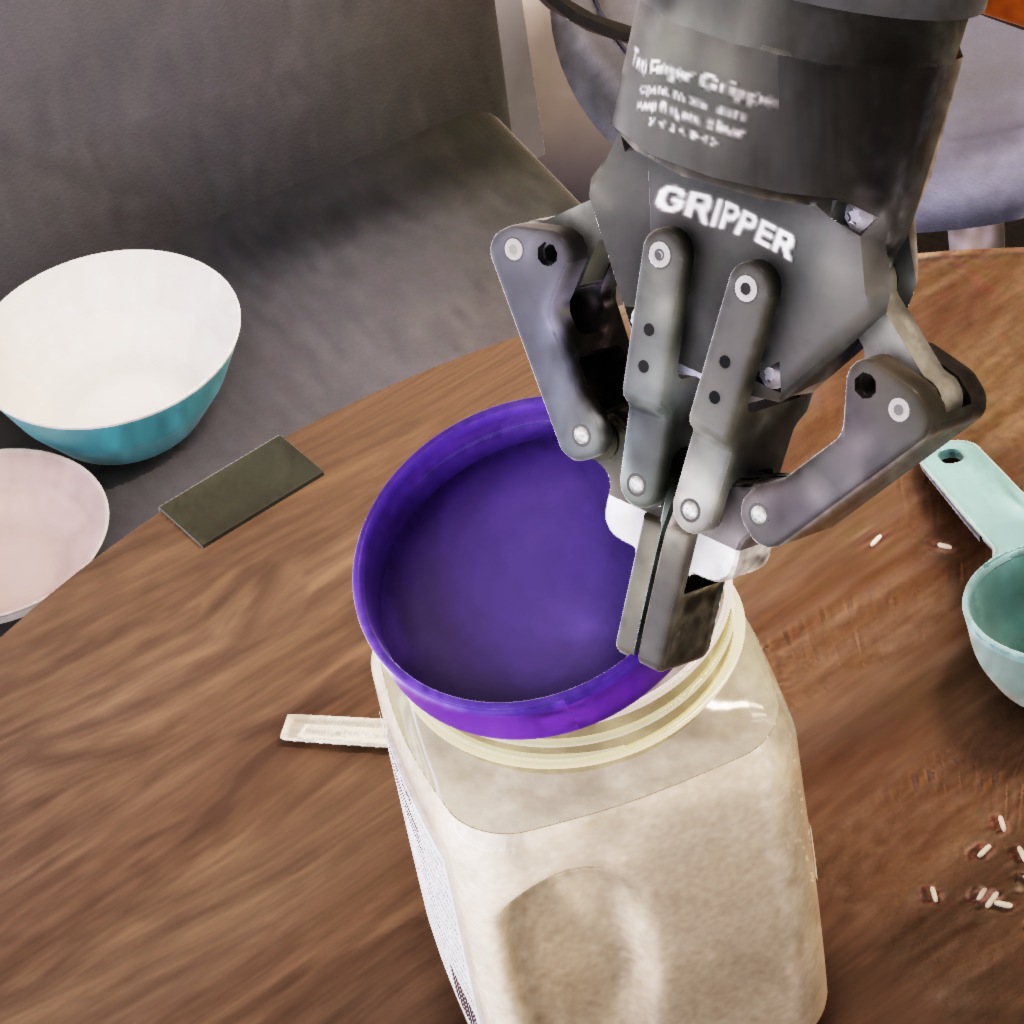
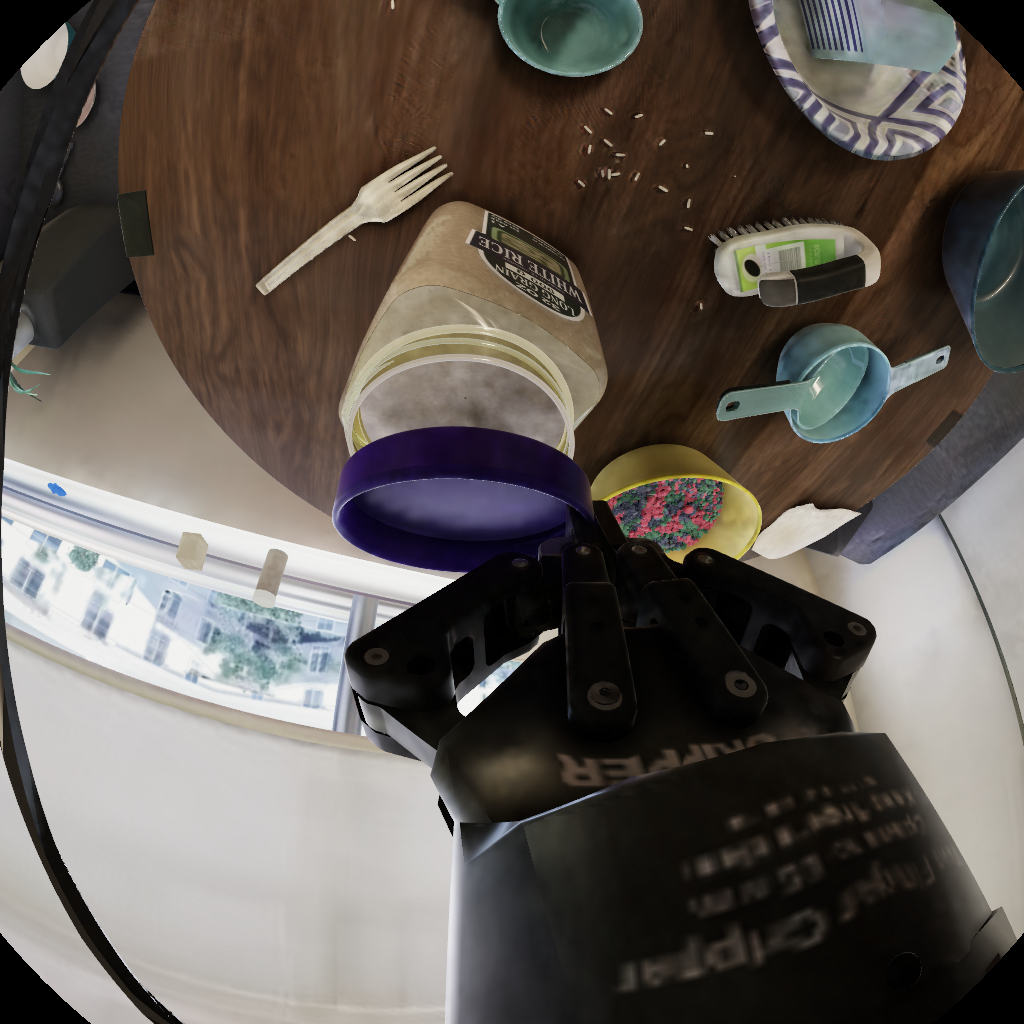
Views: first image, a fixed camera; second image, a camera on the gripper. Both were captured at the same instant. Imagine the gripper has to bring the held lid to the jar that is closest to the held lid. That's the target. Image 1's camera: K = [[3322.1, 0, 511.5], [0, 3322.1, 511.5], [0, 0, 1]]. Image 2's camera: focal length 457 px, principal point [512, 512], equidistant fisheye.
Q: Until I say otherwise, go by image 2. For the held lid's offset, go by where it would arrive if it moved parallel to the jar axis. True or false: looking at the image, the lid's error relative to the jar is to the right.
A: True

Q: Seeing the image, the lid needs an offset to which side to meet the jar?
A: The left

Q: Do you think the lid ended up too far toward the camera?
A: No

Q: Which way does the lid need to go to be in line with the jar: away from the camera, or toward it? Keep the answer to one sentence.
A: It needs to go toward the camera.

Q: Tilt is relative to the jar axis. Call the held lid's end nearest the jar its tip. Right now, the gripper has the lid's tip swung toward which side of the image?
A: Left

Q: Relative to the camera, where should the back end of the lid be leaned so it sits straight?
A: Toward the camera

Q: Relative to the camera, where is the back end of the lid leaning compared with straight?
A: Away from the camera
